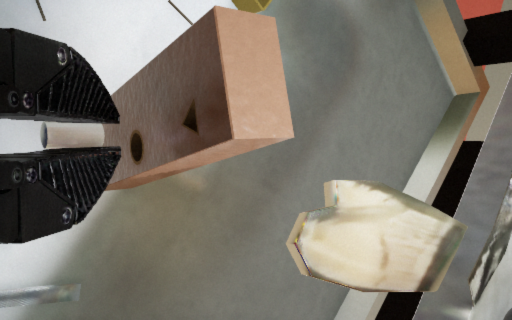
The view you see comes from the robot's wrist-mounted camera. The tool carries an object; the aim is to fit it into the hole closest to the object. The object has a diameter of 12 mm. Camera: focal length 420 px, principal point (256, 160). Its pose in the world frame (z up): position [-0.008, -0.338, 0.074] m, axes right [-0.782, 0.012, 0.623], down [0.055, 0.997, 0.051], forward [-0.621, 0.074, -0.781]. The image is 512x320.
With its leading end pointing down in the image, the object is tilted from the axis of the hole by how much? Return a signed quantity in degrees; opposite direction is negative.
1
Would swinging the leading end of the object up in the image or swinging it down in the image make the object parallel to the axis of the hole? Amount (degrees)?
1° up
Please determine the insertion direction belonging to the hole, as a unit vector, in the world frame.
[-1.00, 0.00, 0.00]
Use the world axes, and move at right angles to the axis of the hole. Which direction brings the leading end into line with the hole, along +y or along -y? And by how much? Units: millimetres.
6.6 mm +y
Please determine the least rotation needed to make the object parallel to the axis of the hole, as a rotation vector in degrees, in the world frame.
[0, 1, 1]
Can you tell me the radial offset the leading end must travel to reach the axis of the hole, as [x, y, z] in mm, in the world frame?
[0.0, 6.6, -1.9]
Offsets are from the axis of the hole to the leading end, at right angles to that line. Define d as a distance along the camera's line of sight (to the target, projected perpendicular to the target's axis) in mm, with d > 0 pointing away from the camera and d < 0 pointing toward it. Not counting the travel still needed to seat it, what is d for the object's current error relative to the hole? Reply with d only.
-2.1
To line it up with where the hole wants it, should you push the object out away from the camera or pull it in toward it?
Push out
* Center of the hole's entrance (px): (136, 147)
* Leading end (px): (100, 135)
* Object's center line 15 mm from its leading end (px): (67, 135)
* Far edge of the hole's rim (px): (130, 147)
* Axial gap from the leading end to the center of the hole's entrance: 18.3 mm
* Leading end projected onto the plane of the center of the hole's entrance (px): (137, 134)
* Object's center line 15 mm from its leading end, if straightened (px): (67, 135)
